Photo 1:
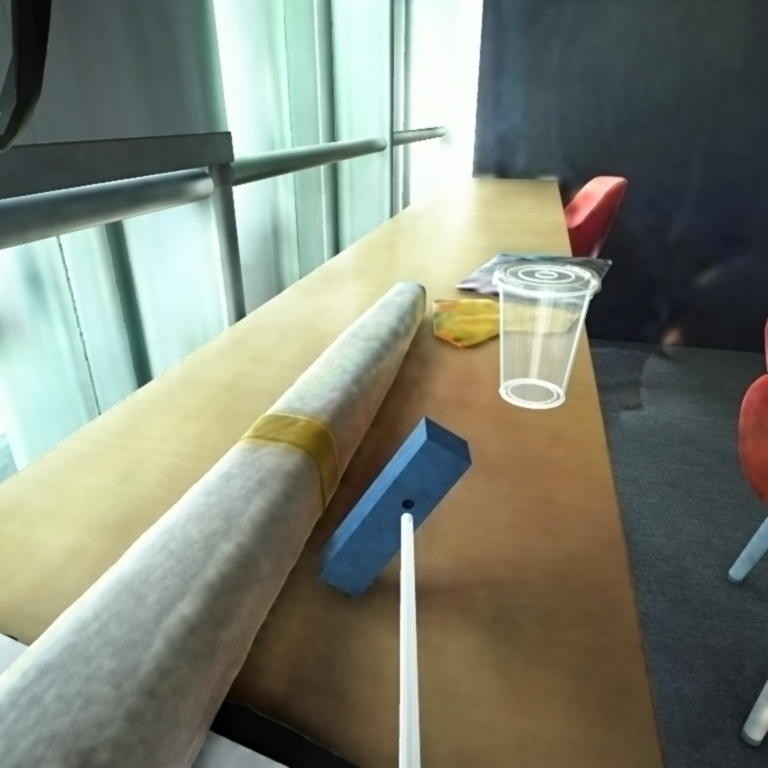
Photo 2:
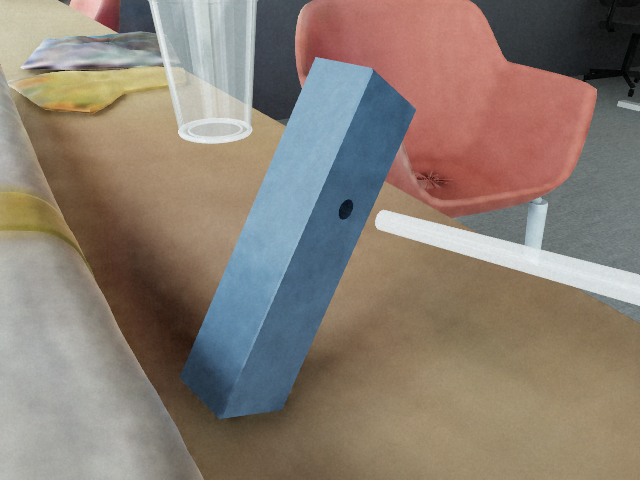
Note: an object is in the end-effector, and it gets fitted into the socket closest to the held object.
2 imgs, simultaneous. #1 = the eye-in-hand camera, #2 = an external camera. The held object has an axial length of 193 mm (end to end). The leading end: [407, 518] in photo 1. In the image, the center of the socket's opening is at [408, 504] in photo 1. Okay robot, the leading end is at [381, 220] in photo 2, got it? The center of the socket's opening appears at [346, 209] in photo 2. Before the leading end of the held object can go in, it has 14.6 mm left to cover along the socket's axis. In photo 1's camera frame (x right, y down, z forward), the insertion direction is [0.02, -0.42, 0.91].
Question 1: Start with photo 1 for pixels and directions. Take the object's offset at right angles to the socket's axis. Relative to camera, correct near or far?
Far
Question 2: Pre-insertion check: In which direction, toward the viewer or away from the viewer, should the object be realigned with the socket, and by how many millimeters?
Away from the viewer, 2.3 mm
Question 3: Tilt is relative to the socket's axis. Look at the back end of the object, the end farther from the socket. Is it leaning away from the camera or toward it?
Toward it
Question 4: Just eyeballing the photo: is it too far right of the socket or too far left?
It's too far left.
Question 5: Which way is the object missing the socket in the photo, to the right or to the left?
It's missing it to the left.
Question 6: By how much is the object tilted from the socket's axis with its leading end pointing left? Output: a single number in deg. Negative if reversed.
0
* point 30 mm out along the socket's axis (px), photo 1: [409, 542]
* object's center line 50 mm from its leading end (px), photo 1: [407, 578]
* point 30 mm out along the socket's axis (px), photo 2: [427, 246]
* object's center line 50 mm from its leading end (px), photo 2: [561, 269]
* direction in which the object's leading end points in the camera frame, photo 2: [-0.69, -0.24, 0.68]
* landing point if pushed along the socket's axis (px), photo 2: [344, 203]
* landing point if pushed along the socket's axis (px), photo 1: [406, 500]
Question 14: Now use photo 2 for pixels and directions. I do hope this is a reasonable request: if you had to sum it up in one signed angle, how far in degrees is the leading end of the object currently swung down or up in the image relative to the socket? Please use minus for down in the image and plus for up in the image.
-7°
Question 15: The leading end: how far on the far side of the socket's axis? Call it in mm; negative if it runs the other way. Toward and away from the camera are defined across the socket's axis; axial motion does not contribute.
-1.9
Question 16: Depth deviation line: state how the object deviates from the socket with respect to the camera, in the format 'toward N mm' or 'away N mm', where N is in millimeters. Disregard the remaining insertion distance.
toward 1.9 mm
